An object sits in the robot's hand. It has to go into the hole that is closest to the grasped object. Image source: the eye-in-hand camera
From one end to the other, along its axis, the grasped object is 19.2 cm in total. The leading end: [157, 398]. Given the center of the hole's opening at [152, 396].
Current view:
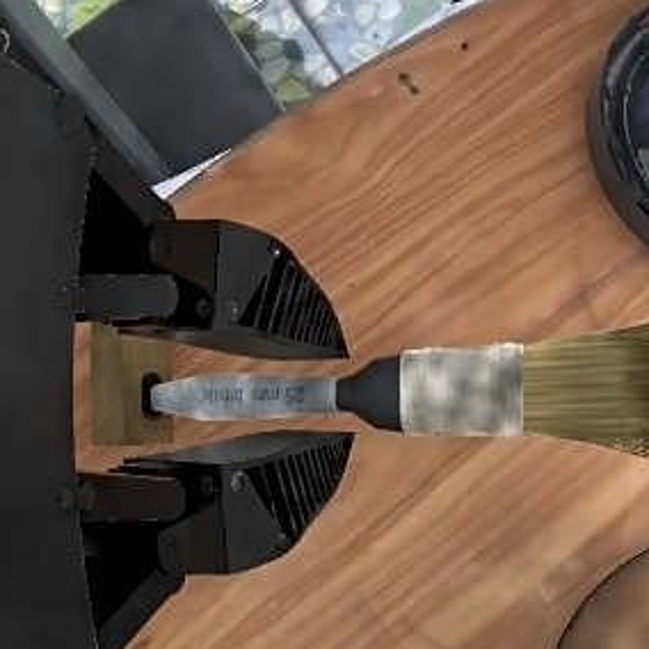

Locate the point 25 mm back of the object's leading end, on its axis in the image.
[195, 397]
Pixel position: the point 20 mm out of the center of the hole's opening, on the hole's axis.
[186, 395]
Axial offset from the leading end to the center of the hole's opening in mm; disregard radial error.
3.1 mm
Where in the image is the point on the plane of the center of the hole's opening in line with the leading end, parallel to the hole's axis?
[152, 398]
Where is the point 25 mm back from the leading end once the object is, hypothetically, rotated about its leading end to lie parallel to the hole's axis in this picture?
[201, 396]
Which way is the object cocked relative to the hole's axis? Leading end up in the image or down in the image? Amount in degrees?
0.4° up
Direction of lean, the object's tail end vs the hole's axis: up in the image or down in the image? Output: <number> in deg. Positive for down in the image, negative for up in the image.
0.4
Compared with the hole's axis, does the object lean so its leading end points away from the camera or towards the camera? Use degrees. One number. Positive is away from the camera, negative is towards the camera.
6.3
